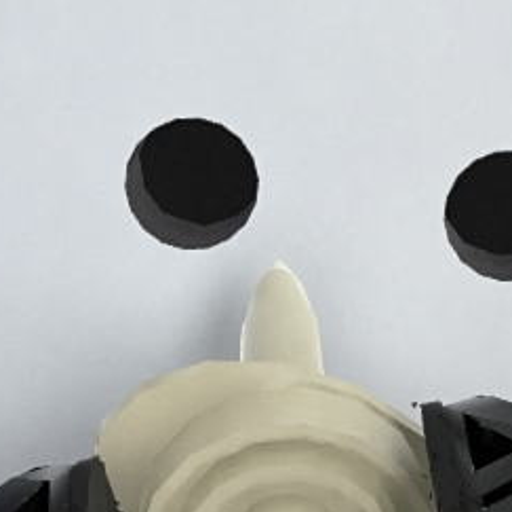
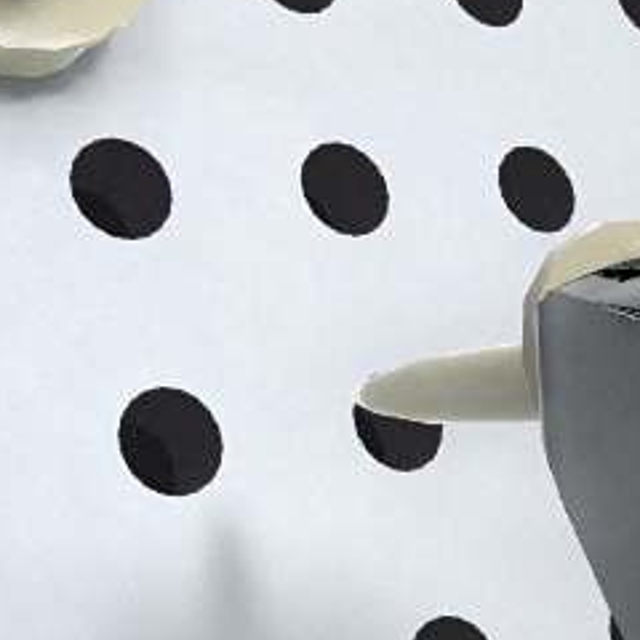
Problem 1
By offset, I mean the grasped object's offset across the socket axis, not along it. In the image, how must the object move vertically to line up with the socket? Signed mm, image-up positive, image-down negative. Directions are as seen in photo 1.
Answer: +2.6 mm

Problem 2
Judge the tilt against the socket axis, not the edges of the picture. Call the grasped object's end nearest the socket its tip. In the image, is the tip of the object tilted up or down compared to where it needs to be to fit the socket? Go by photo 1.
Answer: up

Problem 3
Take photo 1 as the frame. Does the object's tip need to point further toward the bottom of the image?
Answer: Yes

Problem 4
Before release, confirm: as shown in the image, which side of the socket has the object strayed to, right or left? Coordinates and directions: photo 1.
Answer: Right

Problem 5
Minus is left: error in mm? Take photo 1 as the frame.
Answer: 7.3 mm

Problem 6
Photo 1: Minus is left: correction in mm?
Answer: -7.3 mm

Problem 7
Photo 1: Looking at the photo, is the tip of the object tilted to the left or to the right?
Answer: To the left.

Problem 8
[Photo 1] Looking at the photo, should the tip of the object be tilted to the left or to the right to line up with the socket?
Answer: To the right.

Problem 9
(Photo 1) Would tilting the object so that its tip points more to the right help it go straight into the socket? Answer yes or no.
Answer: yes
